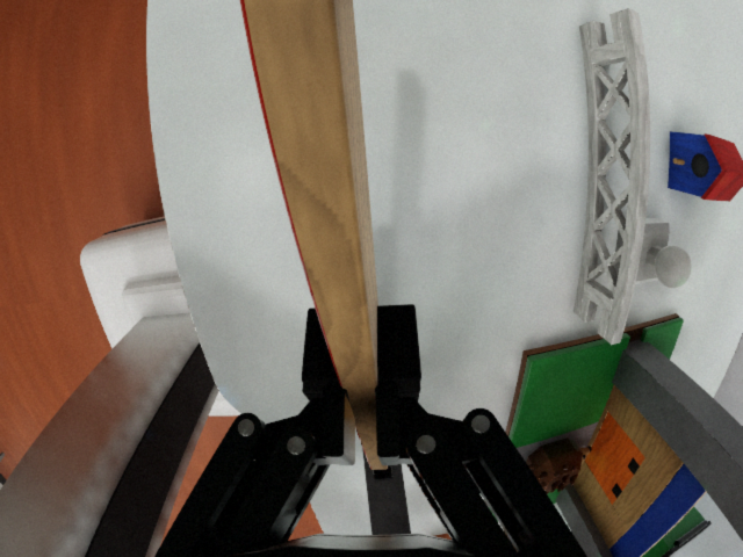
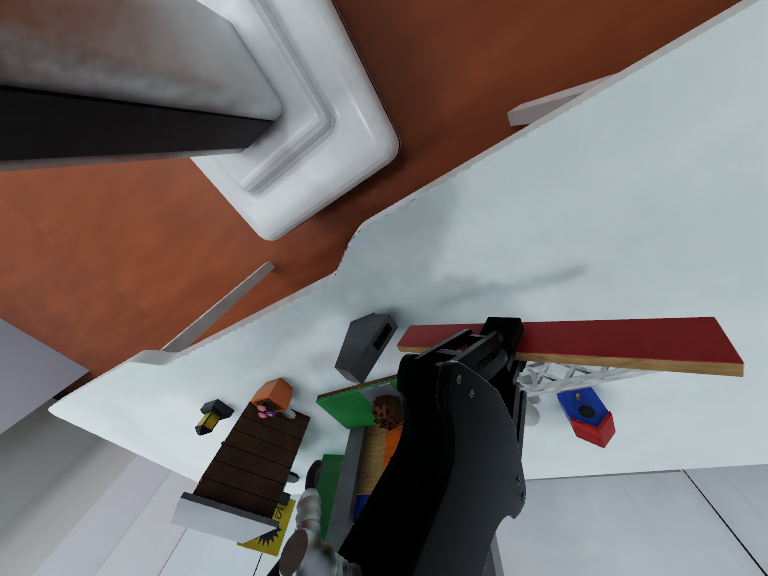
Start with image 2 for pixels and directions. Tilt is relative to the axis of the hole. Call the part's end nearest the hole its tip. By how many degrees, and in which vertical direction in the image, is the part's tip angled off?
3° down

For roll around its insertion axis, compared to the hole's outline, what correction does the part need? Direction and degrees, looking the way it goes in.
Counterclockwise 6°

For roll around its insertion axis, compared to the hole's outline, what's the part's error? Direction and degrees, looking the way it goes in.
Clockwise 6°

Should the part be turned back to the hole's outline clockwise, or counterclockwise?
counterclockwise
